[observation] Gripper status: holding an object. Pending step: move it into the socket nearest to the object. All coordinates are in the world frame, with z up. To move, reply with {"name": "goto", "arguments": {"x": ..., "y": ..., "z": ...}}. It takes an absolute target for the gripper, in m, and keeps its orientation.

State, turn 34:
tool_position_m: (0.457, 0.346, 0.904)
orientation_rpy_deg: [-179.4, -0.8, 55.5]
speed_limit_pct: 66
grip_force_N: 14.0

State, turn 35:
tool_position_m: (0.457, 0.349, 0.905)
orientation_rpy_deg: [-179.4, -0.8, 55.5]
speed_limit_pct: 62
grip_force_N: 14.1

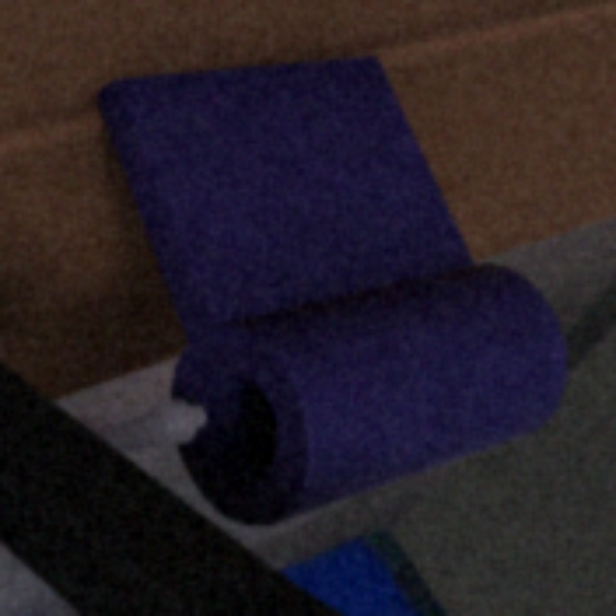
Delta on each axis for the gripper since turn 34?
(0.000, 0.003, 0.001)
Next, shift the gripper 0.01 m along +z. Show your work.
Now at (0.457, 0.349, 0.905)
Move by (0.000, 0.000, 0.010)
x: 0.457 + 0.000 = 0.457
y: 0.349 + 0.000 = 0.349
z: 0.905 + 0.010 = 0.915
Answer: {"name": "goto", "arguments": {"x": 0.457, "y": 0.349, "z": 0.915}}
